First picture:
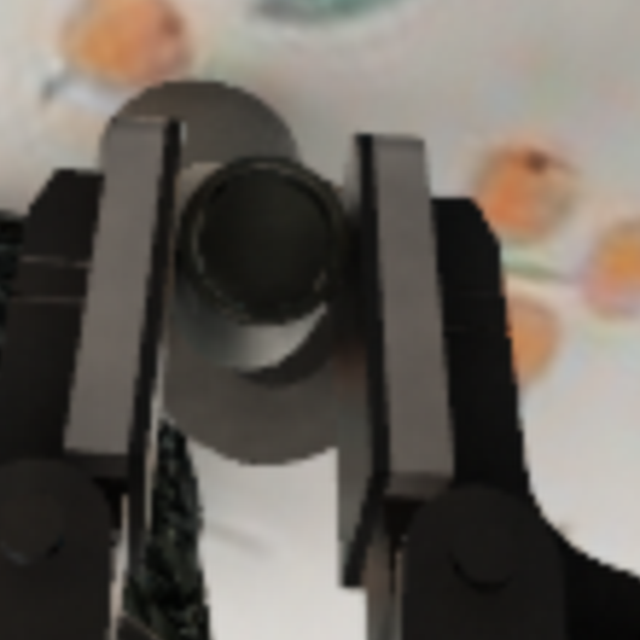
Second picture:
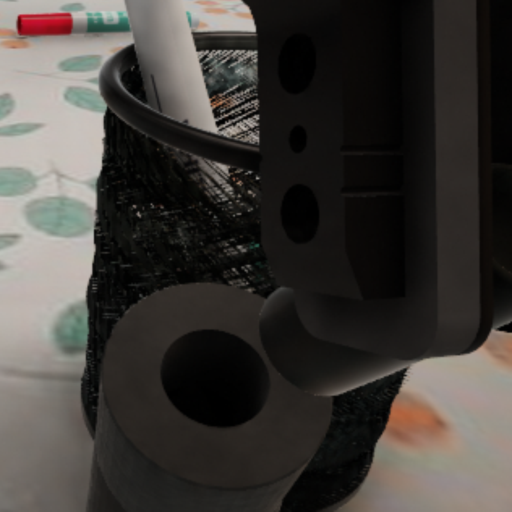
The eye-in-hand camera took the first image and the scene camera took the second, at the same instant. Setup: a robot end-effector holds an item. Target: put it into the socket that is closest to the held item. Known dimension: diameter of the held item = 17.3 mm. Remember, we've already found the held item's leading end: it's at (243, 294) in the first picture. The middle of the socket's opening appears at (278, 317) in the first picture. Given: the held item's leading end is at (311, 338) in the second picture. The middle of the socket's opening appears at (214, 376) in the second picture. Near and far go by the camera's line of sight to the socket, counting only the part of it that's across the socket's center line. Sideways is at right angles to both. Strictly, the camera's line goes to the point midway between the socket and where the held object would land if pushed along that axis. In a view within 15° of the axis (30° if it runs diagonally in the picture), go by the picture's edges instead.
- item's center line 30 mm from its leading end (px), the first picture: (259, 254)
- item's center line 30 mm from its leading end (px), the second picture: (460, 261)
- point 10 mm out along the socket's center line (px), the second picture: (224, 349)
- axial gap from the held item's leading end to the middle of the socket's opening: 18 mm
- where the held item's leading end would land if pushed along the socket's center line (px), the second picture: (285, 388)
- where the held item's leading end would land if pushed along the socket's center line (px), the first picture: (204, 279)

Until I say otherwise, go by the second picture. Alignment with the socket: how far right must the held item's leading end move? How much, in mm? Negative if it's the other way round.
-11

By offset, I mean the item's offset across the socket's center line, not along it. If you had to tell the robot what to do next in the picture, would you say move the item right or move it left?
I'd say move it left.

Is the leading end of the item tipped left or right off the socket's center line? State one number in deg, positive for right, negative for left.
-20

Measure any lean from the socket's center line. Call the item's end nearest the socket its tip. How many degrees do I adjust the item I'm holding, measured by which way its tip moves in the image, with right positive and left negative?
20°

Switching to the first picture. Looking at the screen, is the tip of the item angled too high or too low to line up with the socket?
Too low

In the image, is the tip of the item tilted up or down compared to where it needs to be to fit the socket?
down

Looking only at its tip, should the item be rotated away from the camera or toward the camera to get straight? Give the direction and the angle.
Toward the camera, 18°

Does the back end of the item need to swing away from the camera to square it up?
Yes
